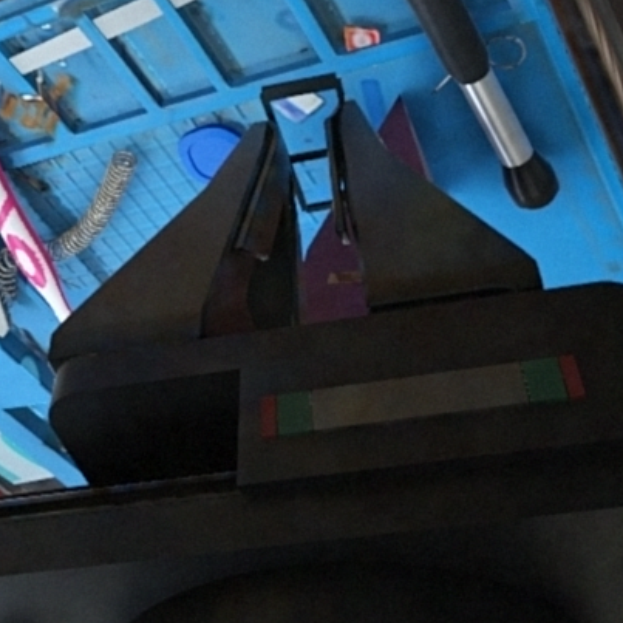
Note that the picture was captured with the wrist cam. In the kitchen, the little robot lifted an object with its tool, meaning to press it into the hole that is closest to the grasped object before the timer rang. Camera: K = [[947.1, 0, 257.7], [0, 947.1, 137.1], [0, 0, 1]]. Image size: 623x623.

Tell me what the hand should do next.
Swing the object's rear end 7° left, pivoting on its leading end. Roll it 12° clockwise, as seen from its rear end. Shift the object 4.6 mm away from the camera. Then slide it straight in.
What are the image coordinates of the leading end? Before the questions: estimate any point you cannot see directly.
(335, 206)
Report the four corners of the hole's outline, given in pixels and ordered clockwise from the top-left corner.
(334, 274), (401, 269), (400, 277), (333, 282)
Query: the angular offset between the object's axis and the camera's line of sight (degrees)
48°
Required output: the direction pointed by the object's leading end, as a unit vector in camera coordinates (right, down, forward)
[0.25, 0.76, 0.59]
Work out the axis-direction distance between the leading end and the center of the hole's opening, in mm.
27.5 mm
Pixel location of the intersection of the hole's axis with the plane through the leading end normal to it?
(327, 194)
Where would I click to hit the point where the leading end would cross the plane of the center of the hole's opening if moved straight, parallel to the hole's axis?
(374, 288)
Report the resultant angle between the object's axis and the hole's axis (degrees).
7°
